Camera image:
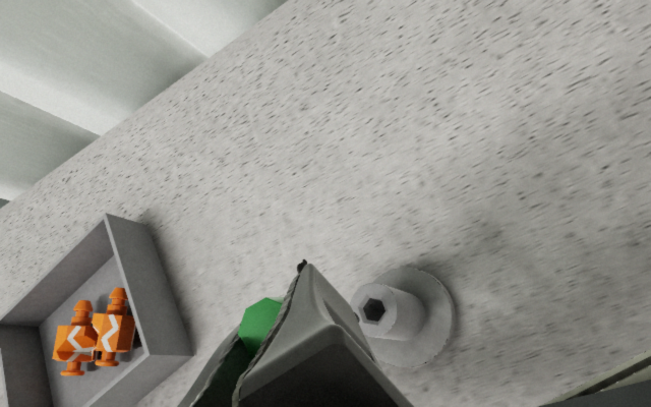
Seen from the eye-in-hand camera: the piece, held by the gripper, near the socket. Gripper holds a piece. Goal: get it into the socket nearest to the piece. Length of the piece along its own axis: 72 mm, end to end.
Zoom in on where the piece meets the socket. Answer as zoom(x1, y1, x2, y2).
zoom(310, 260, 420, 370)
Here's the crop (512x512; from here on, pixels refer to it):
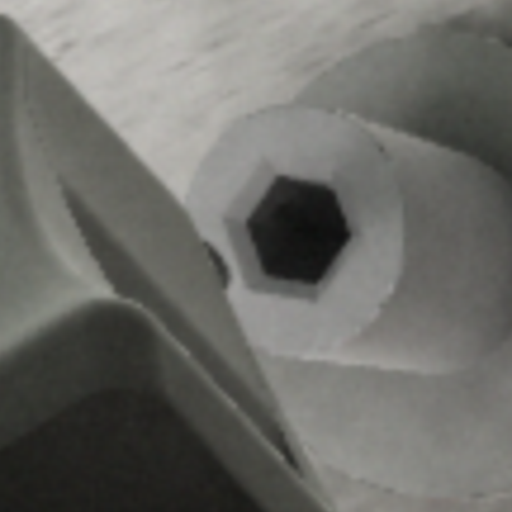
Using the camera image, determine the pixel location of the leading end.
(213, 276)
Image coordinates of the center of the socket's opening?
(291, 227)
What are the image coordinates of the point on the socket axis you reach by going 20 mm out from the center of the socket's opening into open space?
(187, 203)
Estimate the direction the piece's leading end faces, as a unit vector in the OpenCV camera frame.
[0.37, 0.17, 0.91]
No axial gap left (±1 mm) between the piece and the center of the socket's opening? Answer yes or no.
No
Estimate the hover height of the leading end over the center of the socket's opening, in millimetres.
14 mm
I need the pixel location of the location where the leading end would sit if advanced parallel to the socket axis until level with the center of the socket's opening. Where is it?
(287, 289)
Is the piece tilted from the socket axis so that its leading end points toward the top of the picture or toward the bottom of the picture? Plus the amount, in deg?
Unclear from this view: somewhere between 17° up and 15° down. I'd look again from closer, or from another side.
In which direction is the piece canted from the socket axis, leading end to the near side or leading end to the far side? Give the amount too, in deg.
Unclear from this view: somewhere between 19° to the near side and 14° to the far side. I'd look again from closer, or from another side.
